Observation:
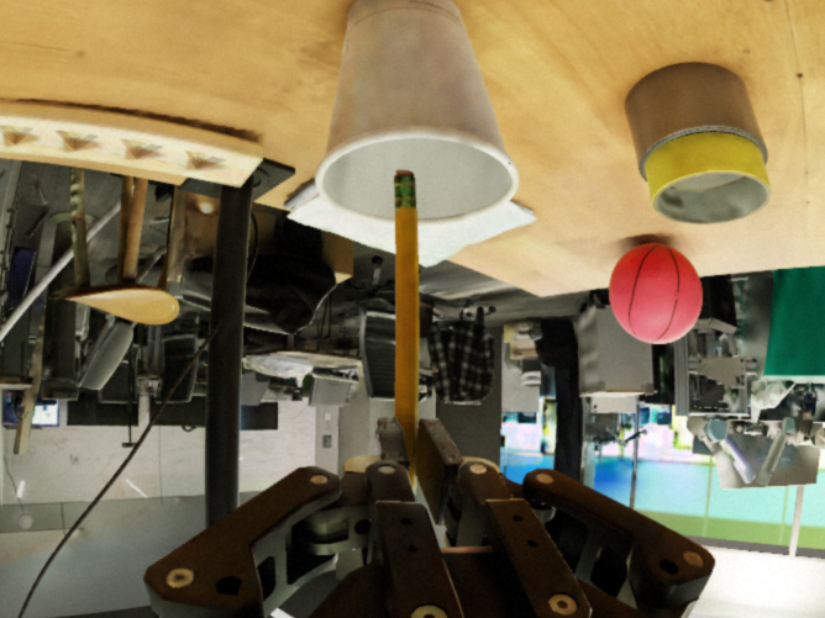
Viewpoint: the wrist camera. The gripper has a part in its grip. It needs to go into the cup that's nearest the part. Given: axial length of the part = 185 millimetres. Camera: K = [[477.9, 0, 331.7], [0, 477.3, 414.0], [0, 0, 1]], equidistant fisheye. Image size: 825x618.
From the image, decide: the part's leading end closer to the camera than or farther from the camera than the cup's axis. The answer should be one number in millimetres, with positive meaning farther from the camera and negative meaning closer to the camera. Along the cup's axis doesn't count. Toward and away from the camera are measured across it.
-17
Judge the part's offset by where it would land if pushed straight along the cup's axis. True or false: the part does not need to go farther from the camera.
False
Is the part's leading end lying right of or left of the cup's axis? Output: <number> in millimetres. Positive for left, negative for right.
5
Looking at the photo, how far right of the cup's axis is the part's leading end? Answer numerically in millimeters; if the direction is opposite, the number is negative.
-5
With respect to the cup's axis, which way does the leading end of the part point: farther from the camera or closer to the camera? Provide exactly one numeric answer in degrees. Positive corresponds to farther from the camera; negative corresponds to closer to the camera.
1
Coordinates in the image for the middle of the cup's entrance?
(417, 188)
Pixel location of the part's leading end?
(404, 170)
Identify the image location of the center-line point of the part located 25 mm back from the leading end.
(405, 225)
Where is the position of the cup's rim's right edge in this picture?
(511, 190)
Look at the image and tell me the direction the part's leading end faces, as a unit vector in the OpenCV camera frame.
[0.02, -1.00, 0.01]
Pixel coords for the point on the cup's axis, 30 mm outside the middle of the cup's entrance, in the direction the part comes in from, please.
(419, 251)
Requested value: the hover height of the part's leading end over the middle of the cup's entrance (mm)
0
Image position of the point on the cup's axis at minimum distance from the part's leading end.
(417, 188)
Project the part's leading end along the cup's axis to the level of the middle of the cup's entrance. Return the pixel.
(404, 170)
